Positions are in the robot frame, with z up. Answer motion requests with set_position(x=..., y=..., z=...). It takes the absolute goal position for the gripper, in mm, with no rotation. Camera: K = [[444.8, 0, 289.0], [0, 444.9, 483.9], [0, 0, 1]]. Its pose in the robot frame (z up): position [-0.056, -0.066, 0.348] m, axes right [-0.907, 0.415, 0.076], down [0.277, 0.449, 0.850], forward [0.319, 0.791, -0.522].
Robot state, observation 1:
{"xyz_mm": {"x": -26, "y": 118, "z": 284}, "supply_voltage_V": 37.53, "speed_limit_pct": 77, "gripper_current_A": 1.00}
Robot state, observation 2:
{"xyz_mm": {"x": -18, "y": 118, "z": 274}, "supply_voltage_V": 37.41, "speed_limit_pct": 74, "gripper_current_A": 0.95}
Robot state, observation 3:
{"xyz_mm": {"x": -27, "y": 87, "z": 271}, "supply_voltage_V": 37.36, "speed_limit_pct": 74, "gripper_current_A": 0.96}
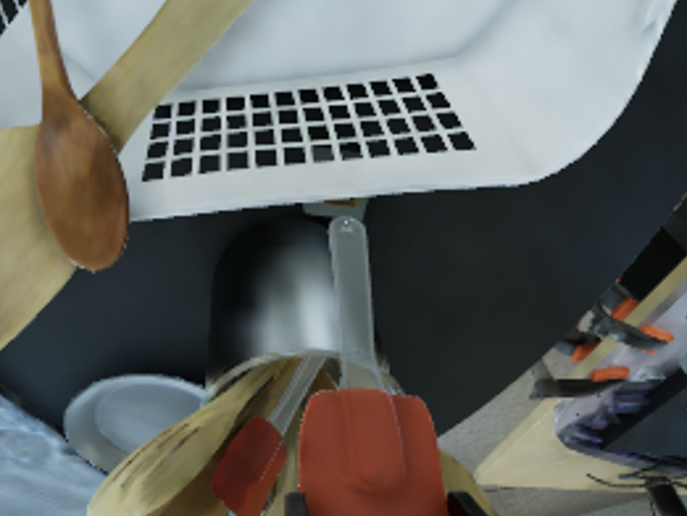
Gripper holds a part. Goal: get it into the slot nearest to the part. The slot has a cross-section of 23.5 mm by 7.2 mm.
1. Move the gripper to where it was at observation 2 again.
set_position(x=-18, y=118, z=274)
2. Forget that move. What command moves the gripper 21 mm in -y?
set_position(x=-27, y=66, z=271)
